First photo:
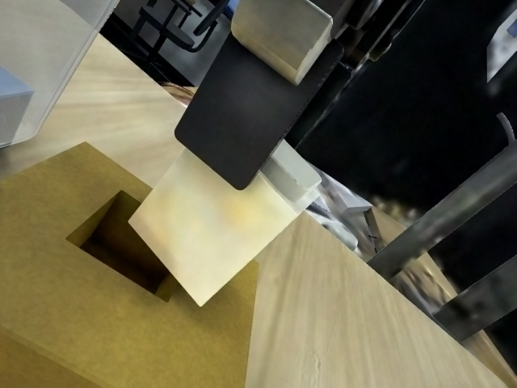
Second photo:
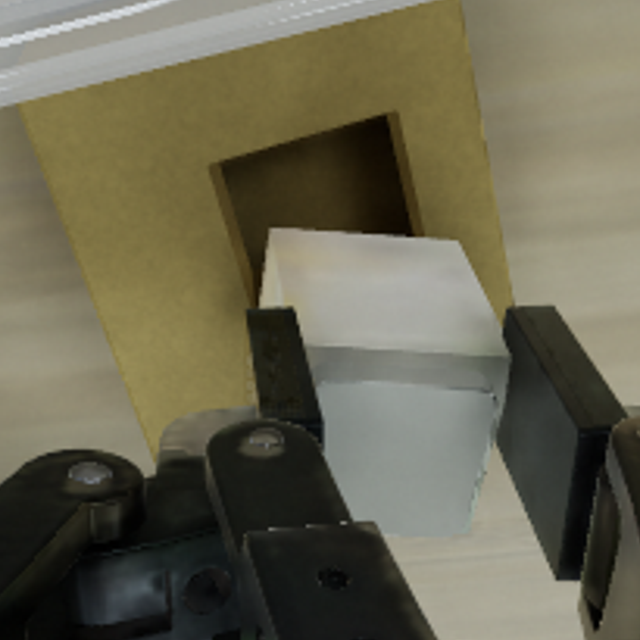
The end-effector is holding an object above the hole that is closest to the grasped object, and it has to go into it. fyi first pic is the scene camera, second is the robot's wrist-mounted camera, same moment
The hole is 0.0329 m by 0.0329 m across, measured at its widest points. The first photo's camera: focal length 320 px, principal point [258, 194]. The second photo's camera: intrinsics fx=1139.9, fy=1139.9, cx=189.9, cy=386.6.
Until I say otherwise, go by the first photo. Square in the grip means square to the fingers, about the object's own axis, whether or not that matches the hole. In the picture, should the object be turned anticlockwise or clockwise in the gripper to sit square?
anticlockwise

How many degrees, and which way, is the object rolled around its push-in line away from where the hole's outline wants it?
22° clockwise.

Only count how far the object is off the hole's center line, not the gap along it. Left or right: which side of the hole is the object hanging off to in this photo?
right

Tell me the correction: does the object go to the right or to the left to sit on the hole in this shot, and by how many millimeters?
To the left, 13.9 millimeters

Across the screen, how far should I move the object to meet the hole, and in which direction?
13.9 mm to the left

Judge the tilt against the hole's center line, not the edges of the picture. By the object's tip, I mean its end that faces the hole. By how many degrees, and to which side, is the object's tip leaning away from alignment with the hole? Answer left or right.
2 degrees, left

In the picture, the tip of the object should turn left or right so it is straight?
right
